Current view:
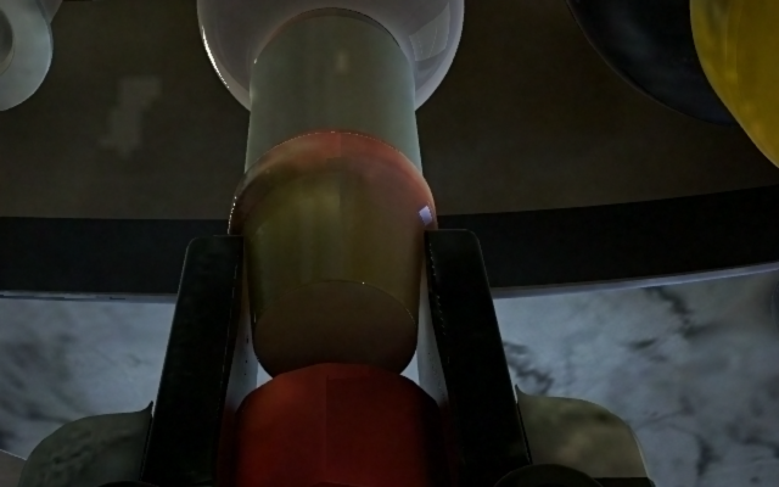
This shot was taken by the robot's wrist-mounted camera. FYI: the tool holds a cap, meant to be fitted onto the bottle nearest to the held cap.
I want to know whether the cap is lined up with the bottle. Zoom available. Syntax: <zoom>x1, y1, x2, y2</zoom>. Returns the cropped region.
<zoom>210, 137, 560, 487</zoom>
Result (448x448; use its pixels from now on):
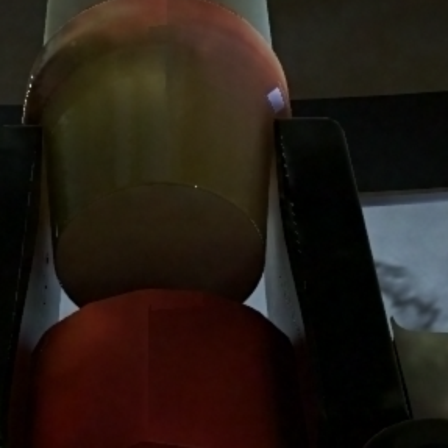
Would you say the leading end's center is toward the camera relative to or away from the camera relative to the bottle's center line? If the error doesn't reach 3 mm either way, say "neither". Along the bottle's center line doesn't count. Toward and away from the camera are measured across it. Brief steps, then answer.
Leading end at (163, 386), bottle at (160, 262)
Gap along the axis ≈ 7.2 mm
Pushed straight on, it lands at (162, 323)
Its miss has a component of 60.2 px away from the camera
Scale that way ≈ 8.03 px/mm
Offset = 60.2 / 8.03 = 7.5 mm
Answer: Away
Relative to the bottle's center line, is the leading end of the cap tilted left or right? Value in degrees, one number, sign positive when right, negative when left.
0
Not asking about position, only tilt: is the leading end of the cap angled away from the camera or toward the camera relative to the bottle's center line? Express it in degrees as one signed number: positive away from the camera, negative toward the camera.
0
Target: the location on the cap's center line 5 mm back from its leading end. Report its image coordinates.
(164, 434)
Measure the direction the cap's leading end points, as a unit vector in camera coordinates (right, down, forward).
[-0.06, -0.62, 0.78]
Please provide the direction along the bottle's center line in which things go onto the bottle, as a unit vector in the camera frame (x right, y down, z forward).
[-0.05, -0.62, 0.78]
